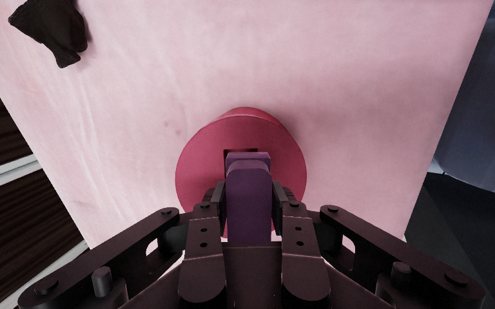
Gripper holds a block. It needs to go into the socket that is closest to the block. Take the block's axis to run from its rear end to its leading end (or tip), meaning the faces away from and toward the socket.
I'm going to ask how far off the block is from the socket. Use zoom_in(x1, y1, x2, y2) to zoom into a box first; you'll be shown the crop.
zoom_in(160, 90, 330, 260)
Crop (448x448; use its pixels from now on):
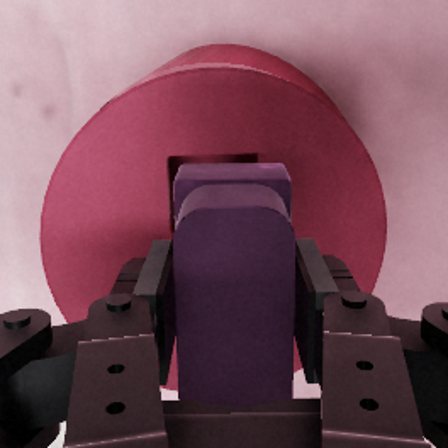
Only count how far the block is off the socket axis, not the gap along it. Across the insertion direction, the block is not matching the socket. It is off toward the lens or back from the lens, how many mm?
Toward the lens, 4.9 mm.
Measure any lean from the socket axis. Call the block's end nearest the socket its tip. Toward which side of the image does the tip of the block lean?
Right
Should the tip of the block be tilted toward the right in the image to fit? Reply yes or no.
no
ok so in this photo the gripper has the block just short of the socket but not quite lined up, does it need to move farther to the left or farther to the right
farther to the left
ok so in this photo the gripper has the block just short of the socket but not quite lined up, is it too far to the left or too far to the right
too far to the right
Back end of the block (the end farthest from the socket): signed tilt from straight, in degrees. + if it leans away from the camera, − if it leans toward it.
-2°
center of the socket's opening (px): [218, 243]
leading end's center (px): [233, 262]
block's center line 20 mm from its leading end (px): [233, 291]
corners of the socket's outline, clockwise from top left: [166, 155], [266, 152], [265, 323], [173, 328]
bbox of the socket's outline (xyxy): [166, 152, 266, 328]
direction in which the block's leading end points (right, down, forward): [-0.01, -0.23, 0.97]
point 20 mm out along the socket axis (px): [222, 266]
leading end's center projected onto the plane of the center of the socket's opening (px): [225, 229]
